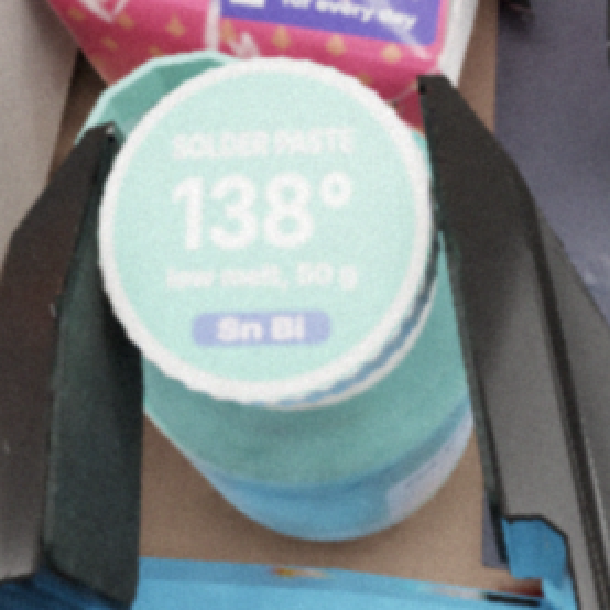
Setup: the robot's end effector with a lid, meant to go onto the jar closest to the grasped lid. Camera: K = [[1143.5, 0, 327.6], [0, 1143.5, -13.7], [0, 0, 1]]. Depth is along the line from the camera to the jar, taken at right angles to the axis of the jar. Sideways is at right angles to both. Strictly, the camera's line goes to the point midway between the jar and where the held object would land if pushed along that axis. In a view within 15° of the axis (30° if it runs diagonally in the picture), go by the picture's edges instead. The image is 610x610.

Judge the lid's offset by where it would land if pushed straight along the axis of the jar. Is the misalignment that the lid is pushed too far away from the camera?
No
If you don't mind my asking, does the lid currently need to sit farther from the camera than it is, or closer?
farther
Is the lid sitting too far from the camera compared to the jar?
No
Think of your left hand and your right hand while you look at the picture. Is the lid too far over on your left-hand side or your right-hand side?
It's too far over on the right-hand side.
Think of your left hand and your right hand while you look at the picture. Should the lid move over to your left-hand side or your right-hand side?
It should move over to the left-hand side.
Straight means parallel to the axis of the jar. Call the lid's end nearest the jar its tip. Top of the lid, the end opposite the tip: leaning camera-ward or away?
Camera-ward
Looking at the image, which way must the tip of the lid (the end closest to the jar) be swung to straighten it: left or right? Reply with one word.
left
